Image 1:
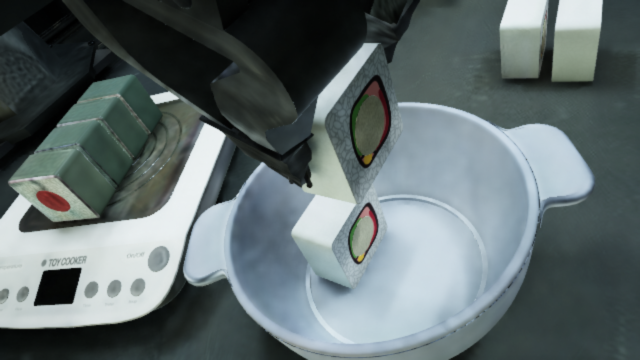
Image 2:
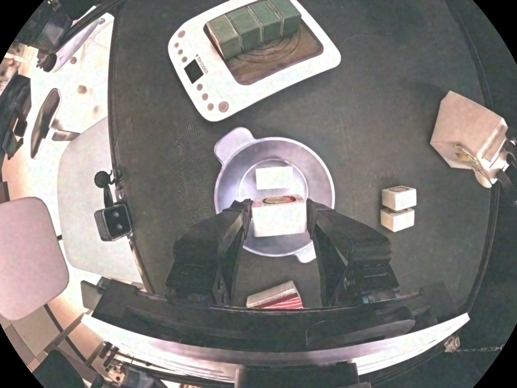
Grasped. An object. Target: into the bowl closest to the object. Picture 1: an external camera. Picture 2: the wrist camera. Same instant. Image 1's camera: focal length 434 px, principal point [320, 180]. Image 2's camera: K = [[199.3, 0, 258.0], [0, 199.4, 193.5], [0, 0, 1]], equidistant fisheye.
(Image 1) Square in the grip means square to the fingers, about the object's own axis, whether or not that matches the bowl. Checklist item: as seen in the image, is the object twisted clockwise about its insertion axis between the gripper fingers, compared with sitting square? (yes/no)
No
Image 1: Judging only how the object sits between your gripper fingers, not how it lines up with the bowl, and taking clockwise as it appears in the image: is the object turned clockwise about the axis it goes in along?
No
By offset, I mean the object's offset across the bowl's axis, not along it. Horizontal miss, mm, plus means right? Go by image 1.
1.7 mm
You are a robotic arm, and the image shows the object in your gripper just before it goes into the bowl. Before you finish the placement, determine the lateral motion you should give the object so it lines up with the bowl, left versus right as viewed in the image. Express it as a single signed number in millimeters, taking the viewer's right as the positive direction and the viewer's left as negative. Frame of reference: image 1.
-1.7 mm
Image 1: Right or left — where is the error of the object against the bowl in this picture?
Right
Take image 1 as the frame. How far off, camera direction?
1.4 mm too close to the camera.
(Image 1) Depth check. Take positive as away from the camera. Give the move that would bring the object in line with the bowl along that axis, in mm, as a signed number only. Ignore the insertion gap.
+1.4
